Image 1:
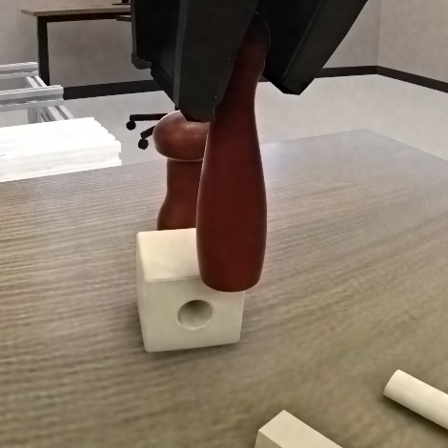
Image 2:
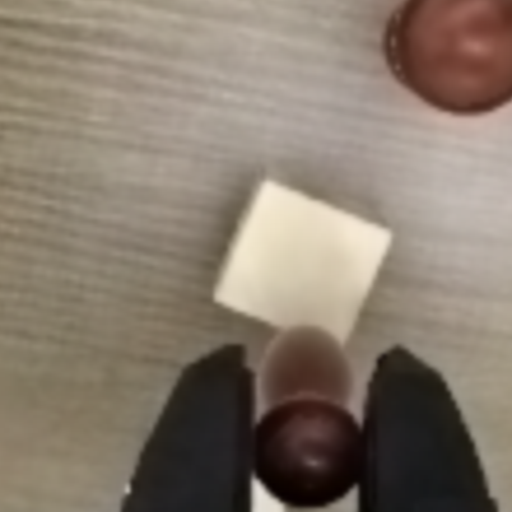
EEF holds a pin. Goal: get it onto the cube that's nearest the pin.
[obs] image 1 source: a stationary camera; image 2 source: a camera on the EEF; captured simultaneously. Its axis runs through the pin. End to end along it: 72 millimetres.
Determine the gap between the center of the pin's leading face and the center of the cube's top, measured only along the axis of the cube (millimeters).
1.2

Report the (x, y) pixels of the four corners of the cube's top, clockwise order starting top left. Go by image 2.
[263, 177], [395, 232], [341, 354], [211, 301]

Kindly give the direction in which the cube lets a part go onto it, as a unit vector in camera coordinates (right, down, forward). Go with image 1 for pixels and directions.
[0.00, 0.95, 0.30]

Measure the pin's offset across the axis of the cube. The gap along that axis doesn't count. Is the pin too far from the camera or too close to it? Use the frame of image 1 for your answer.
Too close to the camera, by 15.8 mm.

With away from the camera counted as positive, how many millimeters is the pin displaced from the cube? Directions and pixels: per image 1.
-15.8 mm

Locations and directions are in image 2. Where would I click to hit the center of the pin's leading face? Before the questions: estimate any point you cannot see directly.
[305, 361]

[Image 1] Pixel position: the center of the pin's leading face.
[230, 276]

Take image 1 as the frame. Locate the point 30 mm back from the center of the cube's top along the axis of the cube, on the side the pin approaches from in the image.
[190, 158]

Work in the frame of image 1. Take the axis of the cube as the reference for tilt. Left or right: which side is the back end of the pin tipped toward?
Left

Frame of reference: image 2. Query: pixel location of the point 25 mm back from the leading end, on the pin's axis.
[306, 390]

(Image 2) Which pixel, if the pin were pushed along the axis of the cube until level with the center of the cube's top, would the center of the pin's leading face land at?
[305, 360]

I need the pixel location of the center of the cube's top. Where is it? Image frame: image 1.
[188, 249]

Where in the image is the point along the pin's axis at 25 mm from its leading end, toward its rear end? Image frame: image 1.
[232, 193]

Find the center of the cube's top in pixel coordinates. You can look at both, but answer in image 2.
[303, 267]

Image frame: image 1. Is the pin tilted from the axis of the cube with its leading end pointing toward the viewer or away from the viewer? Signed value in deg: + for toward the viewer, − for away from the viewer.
2

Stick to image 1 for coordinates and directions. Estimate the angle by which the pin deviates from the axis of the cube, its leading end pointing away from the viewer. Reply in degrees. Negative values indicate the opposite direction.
-2

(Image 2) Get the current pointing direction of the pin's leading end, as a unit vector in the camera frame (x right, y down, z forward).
[-0.06, -0.15, 0.99]

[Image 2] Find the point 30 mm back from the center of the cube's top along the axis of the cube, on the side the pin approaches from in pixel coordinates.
[305, 297]

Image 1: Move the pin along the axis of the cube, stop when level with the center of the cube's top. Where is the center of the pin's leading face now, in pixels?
[229, 280]
